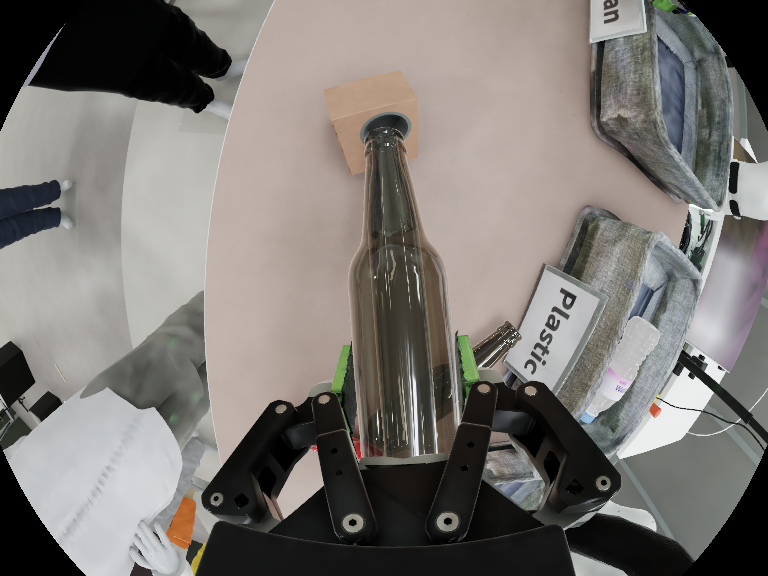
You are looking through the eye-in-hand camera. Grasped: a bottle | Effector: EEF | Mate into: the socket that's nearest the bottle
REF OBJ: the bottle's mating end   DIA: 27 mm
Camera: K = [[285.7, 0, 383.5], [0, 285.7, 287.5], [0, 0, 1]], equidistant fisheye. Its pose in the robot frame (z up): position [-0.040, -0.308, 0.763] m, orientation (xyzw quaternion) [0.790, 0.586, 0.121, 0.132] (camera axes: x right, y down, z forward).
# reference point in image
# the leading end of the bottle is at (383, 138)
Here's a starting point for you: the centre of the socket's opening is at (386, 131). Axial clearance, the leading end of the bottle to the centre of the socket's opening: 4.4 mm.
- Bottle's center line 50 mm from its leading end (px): (390, 205)
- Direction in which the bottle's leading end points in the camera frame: [-0.08, -0.98, 0.18]
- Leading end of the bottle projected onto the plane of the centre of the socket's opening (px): (382, 134)
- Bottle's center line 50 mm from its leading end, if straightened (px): (406, 199)
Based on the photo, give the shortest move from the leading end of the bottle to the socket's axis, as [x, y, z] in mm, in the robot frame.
[-1.0, 2.8, 1.5]
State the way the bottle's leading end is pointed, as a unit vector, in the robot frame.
[-0.84, 0.19, -0.52]
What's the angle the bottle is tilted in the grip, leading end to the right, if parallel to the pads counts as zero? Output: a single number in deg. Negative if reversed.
0.0
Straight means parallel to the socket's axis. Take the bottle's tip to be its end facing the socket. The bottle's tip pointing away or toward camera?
toward
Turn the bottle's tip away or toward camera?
away
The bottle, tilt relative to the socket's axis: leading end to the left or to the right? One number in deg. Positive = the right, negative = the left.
11.0
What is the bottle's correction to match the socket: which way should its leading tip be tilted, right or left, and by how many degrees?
Left, 11.0 degrees
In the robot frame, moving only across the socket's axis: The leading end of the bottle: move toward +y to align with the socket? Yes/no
Yes
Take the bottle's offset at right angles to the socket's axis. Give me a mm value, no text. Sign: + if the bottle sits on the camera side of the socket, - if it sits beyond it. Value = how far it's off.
-1
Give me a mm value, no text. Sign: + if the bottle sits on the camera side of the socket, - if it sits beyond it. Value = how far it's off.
-1
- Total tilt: 11.1 degrees
